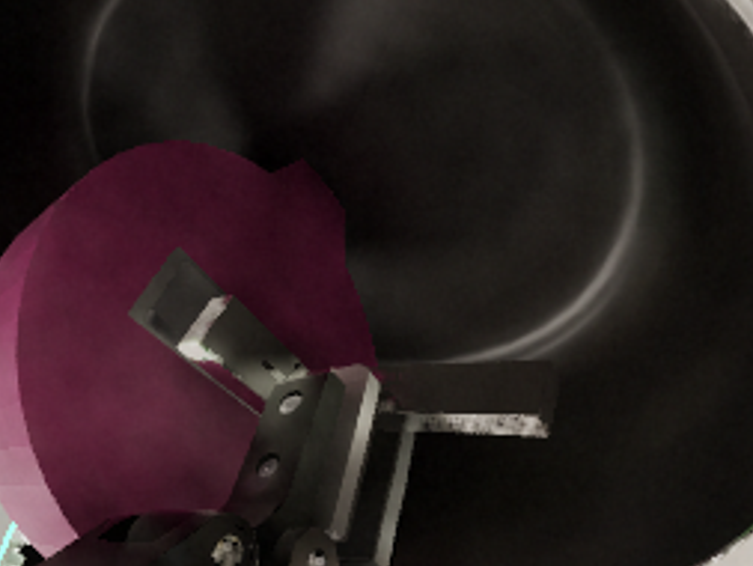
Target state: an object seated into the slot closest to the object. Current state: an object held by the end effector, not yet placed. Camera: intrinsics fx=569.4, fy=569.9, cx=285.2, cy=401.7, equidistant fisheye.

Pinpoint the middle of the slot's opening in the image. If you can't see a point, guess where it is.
(251, 368)

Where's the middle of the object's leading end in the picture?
(270, 394)

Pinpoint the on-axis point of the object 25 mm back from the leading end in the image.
(352, 391)

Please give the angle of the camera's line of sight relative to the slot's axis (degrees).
47

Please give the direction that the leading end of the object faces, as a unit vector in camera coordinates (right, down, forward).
[-0.71, 0.02, 0.70]

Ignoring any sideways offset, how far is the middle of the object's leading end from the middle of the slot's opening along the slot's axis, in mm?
4.7 mm

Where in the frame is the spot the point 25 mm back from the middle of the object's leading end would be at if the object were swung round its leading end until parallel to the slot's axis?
(356, 379)

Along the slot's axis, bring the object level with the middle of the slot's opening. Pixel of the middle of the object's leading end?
(257, 397)

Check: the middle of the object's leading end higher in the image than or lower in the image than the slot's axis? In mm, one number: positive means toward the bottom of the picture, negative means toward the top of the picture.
7.4

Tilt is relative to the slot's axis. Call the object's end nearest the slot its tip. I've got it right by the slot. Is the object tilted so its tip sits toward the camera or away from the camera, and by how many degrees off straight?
Tip away from the camera, 5°

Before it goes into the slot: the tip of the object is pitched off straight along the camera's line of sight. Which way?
Away from the lens

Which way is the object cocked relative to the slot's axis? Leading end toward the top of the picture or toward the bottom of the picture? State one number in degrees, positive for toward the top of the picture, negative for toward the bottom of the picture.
5
